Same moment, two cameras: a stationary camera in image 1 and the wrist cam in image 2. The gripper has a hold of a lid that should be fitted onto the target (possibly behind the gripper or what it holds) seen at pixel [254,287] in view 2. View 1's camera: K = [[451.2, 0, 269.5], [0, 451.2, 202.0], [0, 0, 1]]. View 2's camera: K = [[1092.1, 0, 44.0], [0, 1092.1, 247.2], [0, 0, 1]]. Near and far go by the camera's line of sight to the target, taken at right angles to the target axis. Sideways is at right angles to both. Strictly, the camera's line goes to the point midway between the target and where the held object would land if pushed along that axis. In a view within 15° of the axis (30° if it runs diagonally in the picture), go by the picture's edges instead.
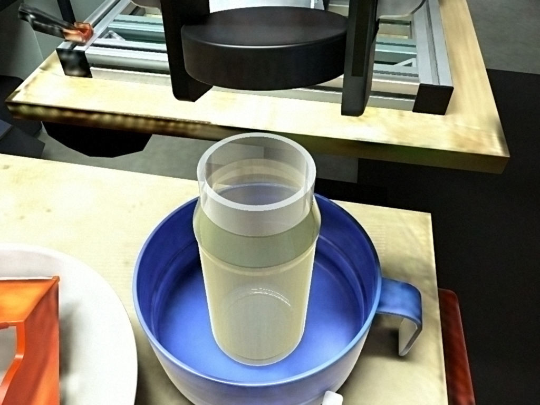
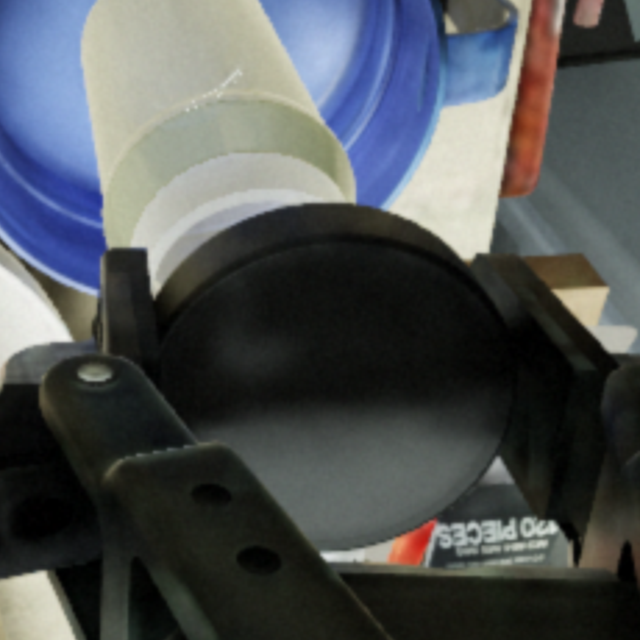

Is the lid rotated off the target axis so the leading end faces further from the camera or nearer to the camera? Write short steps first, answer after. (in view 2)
If it were straight, the lid would be seen about 44° from end-on
It's seen about 32° from end-on
Its rear end leans 44 - 32 = 12° nearer to the camera, so its leading end points further from the camera
Answer: further
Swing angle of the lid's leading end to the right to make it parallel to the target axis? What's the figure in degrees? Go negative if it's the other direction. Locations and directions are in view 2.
-1
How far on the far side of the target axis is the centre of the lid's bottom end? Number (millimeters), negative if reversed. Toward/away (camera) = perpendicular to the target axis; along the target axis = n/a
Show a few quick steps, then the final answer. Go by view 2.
View 2: leading end at [312, 364], target at [254, 287]
View 1: leading end at [267, 62], target at [256, 168]
Let g be the gap along the axis, d the offset away from view 2's camera, and s the offset to the right in view 2
s ≈ 4.5 mm
In view 2 it looks 12.7 mm out along the axis: 0.63 g + 0.78 d - 0.01 s = 12.7
In view 1 it looks 32.1 mm out along the axis: 0.76 g - 0.65 d + 0.05 s = 32.1
Solving: g = 33.1 mm, d = -10.4 mm
Answer: -10.4
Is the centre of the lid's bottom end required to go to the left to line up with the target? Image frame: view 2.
yes
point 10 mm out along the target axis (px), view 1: [256, 144]
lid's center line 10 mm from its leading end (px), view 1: [267, 27]
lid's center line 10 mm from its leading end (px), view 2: [325, 402]
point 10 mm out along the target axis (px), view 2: [266, 324]
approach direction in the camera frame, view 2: [-0.04, -0.57, 0.82]
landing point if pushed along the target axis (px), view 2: [263, 233]
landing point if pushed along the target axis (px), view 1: [267, 148]
